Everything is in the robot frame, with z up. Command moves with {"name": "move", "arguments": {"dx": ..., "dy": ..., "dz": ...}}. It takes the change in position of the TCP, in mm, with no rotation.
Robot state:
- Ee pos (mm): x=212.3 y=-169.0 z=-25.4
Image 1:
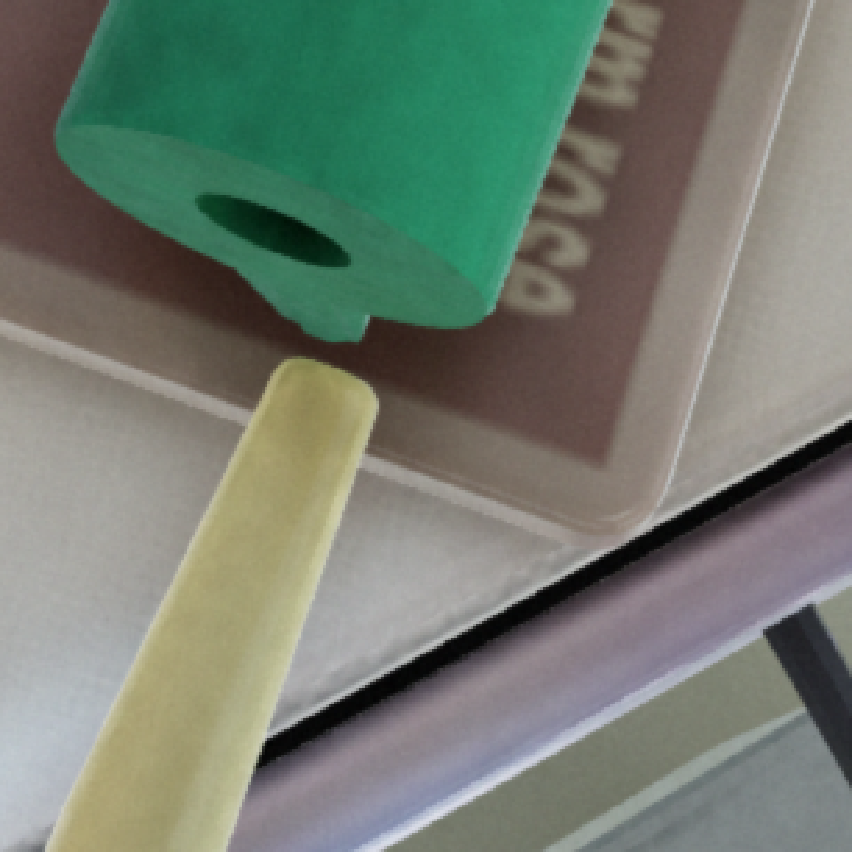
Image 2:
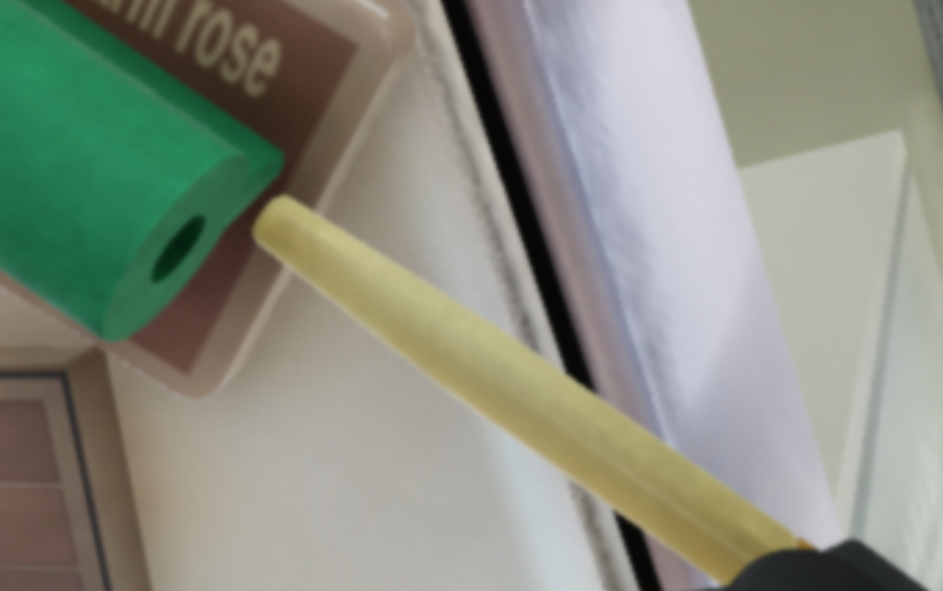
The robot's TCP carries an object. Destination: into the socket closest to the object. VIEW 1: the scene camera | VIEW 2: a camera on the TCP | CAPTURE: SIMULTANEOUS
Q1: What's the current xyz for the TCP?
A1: x=212.3 y=-169.0 z=-25.4
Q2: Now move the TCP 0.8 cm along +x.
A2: {"name": "move", "arguments": {"dx": 8.0, "dy": 0.0, "dz": 0.0}}
